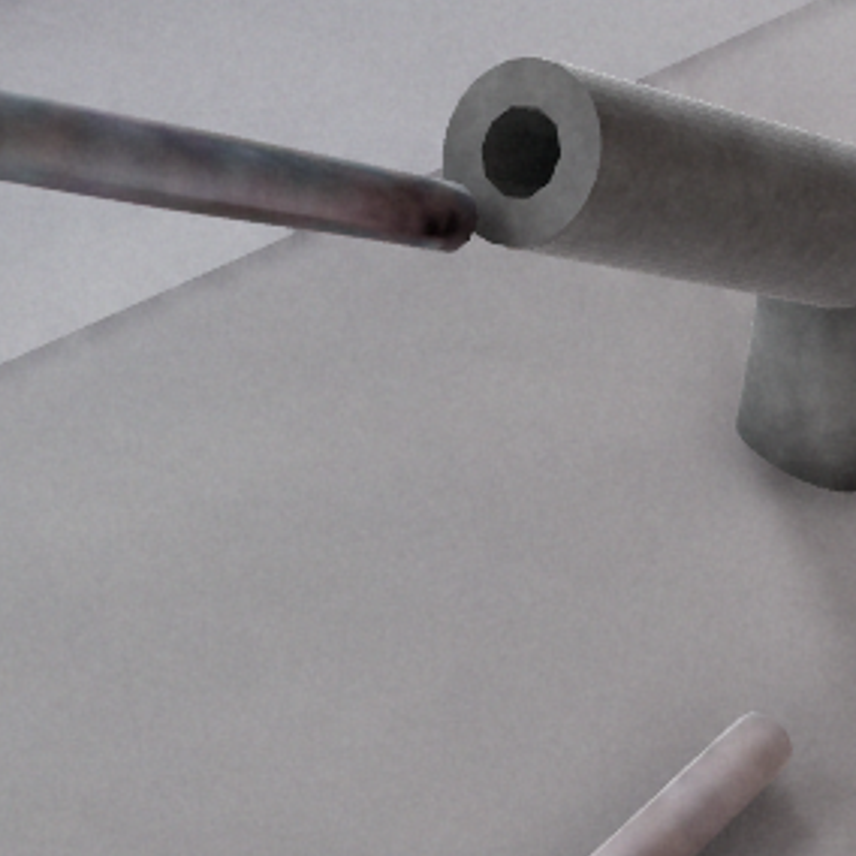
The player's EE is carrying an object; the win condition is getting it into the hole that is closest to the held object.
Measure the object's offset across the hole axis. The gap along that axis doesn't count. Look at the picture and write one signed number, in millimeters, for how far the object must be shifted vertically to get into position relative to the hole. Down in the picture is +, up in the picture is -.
-5 mm
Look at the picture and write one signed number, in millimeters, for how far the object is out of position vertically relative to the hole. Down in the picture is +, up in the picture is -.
+5 mm
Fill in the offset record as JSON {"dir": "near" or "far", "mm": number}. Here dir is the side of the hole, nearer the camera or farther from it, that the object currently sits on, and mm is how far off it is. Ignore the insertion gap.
{"dir": "far", "mm": 3}
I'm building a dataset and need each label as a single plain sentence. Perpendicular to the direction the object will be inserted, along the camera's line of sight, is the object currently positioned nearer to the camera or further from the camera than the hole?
It is positioned further from the camera.
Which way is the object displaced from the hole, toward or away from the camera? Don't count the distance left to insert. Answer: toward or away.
away
